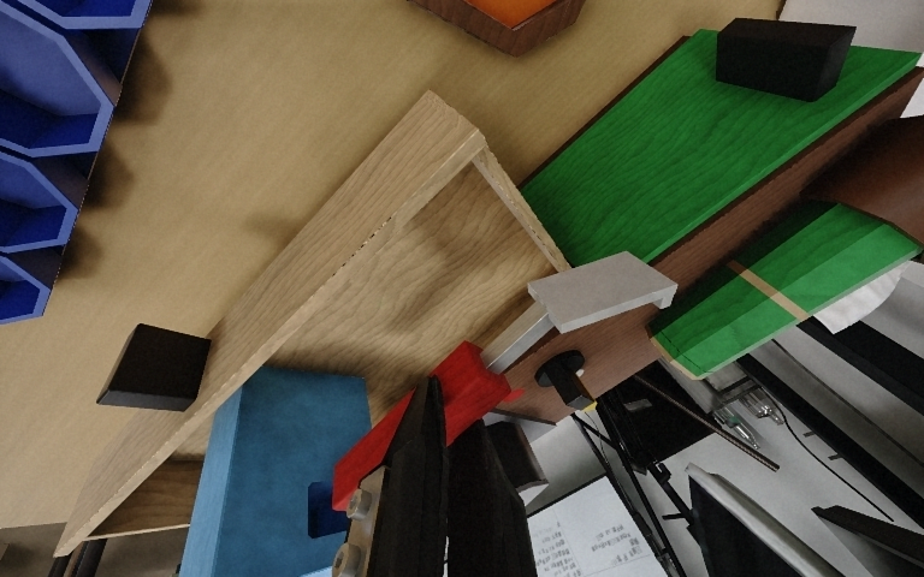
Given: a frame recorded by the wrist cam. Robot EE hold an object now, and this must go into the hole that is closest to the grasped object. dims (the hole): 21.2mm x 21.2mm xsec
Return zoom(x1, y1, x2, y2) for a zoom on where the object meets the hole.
zoom(260, 437, 400, 577)
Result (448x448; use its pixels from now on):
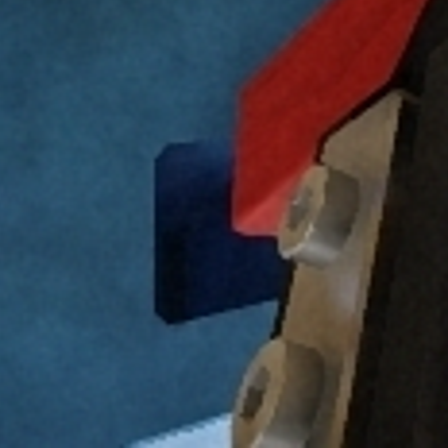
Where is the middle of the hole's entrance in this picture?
(231, 218)
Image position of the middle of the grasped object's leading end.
(294, 162)
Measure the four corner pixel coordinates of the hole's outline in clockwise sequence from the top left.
(154, 145), (294, 129), (308, 291), (154, 328)
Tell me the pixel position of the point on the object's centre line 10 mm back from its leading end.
(339, 121)
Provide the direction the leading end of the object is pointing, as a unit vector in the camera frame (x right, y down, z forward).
[-0.67, 0.69, 0.26]
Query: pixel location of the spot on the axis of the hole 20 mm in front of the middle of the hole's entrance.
(303, 155)
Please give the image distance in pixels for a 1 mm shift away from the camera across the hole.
7.7
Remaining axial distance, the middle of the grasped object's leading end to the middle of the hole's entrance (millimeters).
24 mm
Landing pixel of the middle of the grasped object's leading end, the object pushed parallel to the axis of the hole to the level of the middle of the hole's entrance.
(207, 240)
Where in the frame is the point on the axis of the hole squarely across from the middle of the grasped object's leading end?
(317, 142)
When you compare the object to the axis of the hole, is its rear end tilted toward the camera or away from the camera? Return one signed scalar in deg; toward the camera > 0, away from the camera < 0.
-6
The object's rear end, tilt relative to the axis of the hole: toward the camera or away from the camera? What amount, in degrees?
away, 6°
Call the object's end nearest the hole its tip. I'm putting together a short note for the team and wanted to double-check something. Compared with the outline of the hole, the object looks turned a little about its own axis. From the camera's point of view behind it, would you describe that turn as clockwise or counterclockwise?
Clockwise
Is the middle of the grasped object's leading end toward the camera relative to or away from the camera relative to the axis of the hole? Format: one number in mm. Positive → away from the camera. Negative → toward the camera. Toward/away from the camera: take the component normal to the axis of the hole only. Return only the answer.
-4
